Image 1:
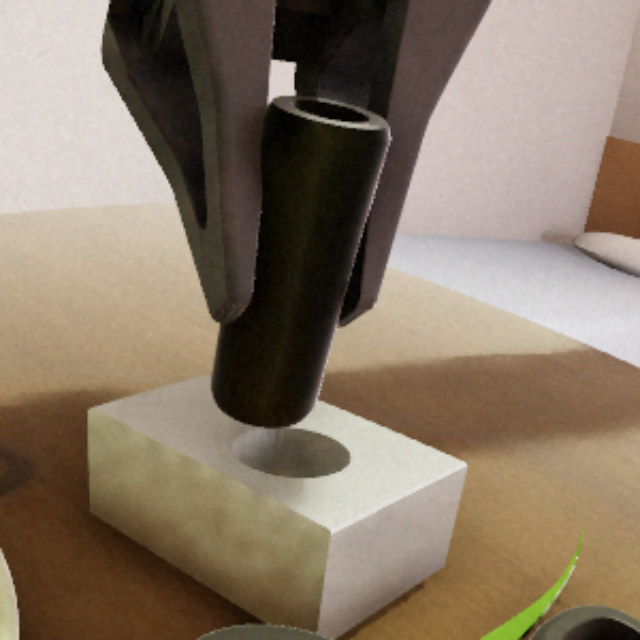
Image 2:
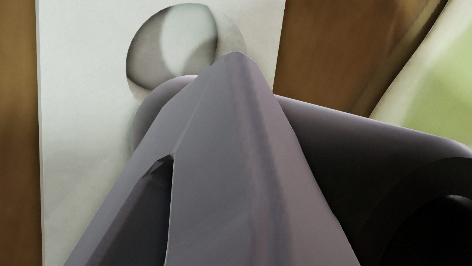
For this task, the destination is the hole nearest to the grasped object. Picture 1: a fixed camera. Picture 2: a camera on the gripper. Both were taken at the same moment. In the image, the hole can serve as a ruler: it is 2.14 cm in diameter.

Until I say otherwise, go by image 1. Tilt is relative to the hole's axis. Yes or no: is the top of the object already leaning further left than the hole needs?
no
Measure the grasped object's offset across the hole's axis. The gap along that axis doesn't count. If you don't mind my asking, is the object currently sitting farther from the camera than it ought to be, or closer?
farther
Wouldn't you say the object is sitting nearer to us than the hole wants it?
No
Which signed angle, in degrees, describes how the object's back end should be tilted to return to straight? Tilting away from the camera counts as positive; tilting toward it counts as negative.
+12.1°
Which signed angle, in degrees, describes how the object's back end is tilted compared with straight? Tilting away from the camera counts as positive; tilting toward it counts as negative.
-12.1°
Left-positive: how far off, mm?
6.3 mm
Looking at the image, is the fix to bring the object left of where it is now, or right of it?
The fix is to bring it right.
